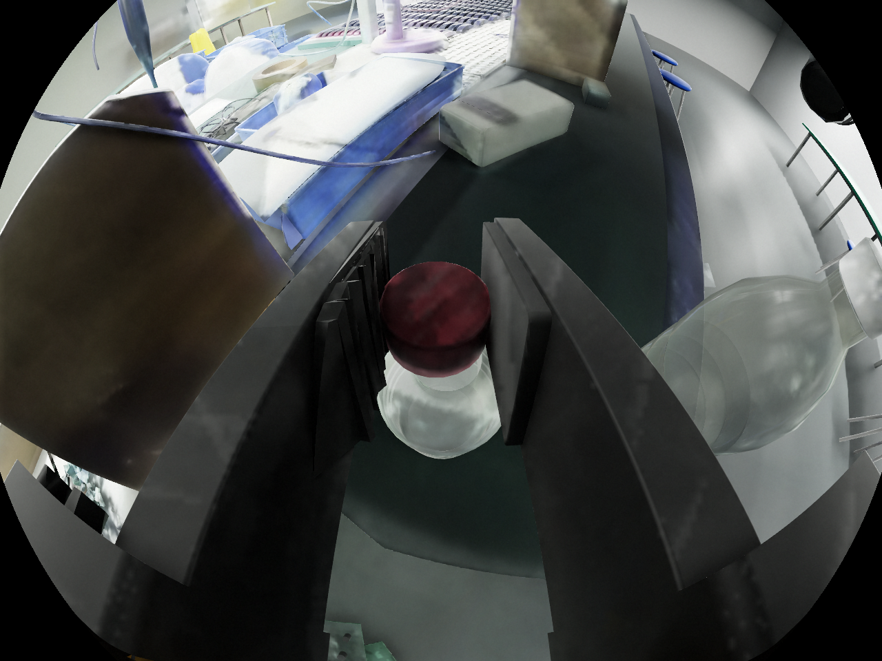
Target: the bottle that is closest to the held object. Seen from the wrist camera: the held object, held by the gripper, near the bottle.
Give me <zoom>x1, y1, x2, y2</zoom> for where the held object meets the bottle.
<zoom>360, 230, 540, 410</zoom>
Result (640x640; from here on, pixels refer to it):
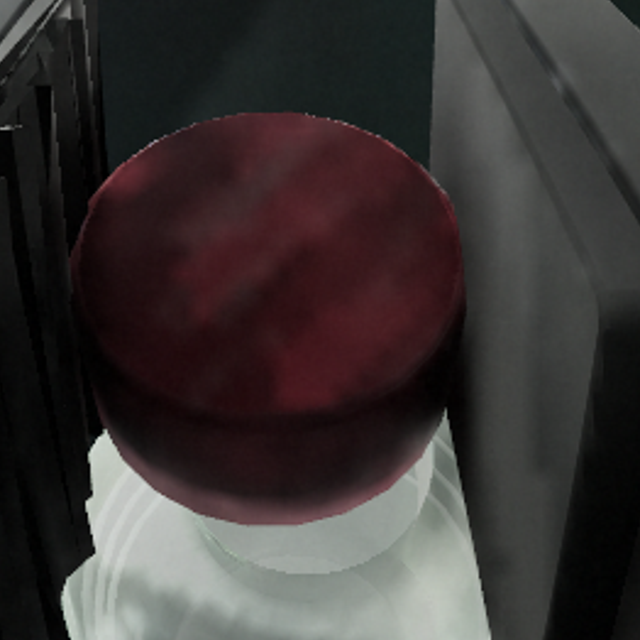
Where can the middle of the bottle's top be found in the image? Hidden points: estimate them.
(307, 449)
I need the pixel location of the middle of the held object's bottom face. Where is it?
(271, 369)
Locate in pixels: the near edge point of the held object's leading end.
(268, 533)
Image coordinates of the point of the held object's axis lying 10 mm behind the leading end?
(269, 285)
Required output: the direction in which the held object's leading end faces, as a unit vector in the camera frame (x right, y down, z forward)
[0.00, 0.54, 0.84]
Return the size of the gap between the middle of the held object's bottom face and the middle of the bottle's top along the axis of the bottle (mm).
18 mm
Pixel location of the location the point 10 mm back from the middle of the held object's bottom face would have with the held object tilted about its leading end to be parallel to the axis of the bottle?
(269, 306)
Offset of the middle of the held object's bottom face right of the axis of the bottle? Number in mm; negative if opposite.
-3
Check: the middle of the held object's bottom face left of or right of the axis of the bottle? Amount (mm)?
Left, 3 mm
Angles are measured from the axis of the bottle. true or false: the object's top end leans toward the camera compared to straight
false
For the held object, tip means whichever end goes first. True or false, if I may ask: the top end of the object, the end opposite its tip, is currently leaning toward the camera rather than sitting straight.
False
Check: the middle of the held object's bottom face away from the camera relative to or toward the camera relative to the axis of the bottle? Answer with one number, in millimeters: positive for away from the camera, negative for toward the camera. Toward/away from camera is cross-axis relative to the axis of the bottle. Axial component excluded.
-1
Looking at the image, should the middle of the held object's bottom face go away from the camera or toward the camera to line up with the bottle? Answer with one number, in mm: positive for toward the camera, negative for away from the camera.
-1
